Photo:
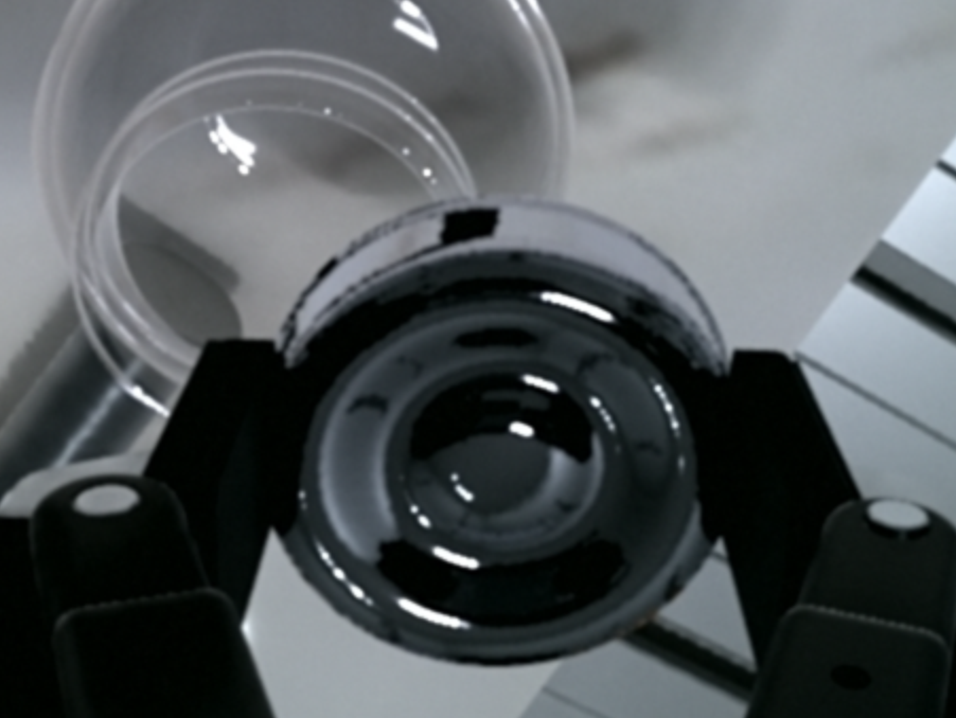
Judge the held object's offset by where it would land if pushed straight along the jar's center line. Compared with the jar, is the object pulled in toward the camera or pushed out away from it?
Pushed out
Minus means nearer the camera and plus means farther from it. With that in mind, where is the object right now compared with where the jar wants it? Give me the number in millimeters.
+6.8 mm
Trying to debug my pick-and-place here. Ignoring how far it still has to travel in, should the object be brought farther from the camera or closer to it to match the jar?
Closer
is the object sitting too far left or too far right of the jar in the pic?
too far right
